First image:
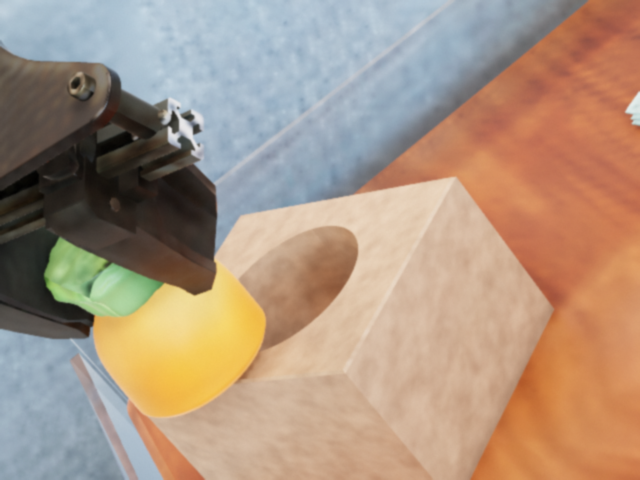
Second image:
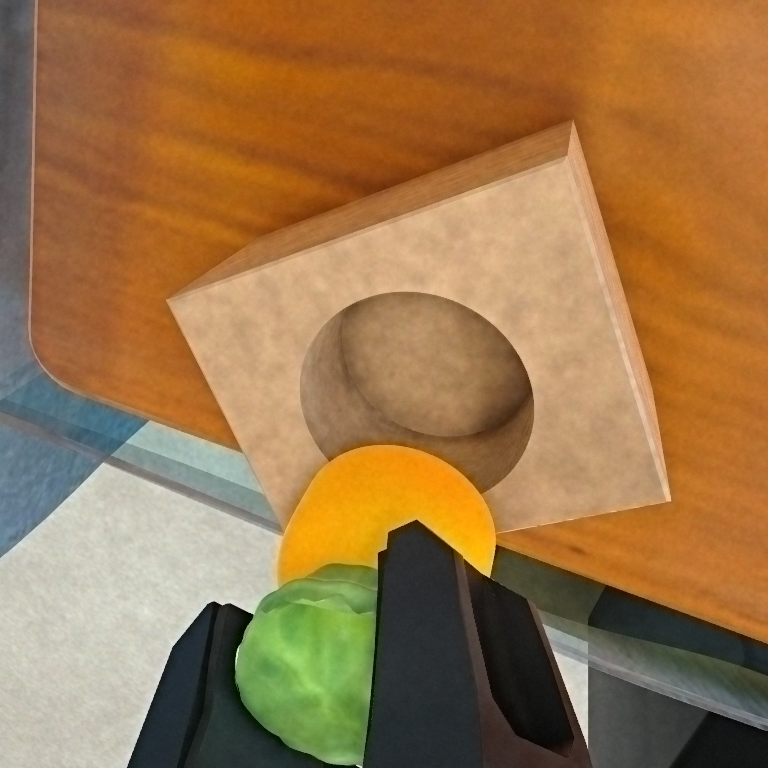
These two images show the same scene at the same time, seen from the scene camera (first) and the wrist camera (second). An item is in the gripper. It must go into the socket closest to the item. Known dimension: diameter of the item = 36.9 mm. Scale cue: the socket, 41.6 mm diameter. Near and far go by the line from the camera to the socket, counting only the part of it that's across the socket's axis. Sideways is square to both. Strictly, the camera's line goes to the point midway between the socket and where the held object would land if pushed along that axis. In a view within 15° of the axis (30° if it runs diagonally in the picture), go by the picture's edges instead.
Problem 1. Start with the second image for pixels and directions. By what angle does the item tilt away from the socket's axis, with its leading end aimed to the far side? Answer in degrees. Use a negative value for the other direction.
1
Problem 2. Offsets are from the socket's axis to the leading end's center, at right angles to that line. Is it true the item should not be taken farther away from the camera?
Yes
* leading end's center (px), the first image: (203,363)
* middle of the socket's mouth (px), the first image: (284,289)
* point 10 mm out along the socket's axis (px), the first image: (260,259)
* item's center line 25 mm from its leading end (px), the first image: (141,288)
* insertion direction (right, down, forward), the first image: [0.56, 0.69, 0.46]
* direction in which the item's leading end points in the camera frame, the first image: [0.54, 0.71, 0.45]
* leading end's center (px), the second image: (398,527)
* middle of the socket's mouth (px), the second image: (413,405)
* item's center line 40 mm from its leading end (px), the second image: (338,685)
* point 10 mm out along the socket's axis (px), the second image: (400,432)
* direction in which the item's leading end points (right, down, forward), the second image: [0.23, -0.40, 0.89]
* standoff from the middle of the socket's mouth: 0.8 mm
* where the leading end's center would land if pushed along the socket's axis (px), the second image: (399,524)
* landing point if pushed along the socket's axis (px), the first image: (205,365)
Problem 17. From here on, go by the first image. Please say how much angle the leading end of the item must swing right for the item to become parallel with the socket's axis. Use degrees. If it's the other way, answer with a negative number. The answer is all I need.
1
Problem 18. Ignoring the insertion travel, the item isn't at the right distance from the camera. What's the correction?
Move it farther from the camera.
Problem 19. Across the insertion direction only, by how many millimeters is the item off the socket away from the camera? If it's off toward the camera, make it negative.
-3.5 mm
